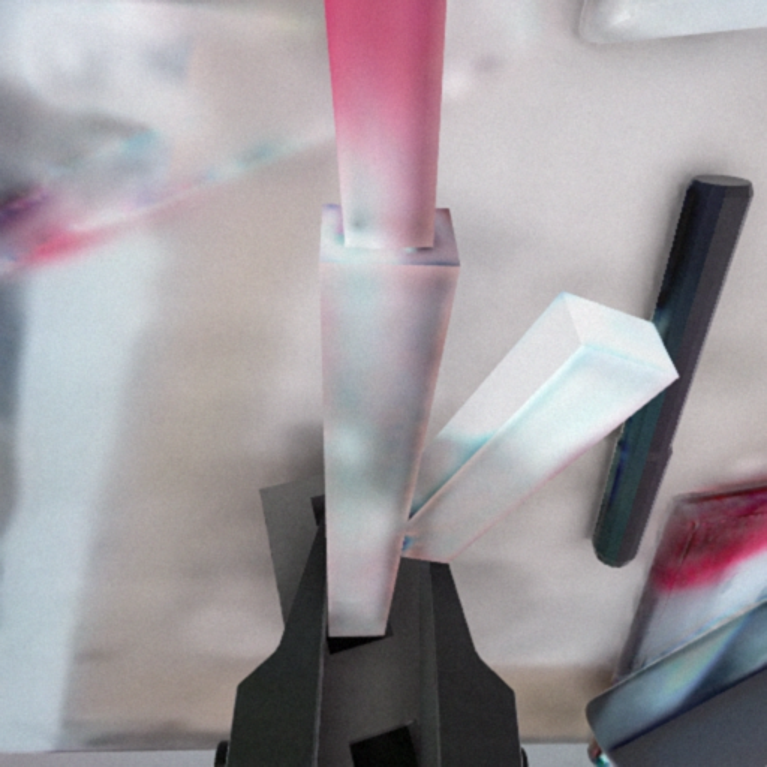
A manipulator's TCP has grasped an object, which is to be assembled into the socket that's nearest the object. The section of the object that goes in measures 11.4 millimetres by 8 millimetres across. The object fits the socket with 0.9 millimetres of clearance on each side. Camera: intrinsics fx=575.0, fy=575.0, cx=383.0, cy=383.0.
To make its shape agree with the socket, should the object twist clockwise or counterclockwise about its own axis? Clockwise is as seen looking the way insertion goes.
counterclockwise
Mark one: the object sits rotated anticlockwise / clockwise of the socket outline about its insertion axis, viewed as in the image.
clockwise
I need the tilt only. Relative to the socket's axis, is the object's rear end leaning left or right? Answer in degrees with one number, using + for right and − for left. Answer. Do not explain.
0
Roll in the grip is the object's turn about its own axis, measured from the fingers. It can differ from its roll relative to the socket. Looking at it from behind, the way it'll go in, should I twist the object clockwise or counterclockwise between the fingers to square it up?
clockwise
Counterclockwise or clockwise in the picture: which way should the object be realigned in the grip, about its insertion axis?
clockwise
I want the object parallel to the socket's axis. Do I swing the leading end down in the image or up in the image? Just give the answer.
up
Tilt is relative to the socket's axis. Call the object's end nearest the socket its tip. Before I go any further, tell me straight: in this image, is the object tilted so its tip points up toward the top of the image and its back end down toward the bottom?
No
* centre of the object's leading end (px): (356, 615)
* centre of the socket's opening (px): (355, 620)
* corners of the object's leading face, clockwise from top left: (329, 596), (382, 595), (384, 635), (328, 637)
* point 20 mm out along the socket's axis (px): (356, 596)
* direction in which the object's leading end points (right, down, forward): [-0.04, 0.65, 0.76]
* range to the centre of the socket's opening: 12.8 cm
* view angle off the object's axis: 18°
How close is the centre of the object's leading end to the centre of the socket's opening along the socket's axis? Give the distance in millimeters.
Unclear from nearly end-on: probably 0 to 12 mm. A side view would help.
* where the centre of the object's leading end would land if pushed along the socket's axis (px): (356, 617)
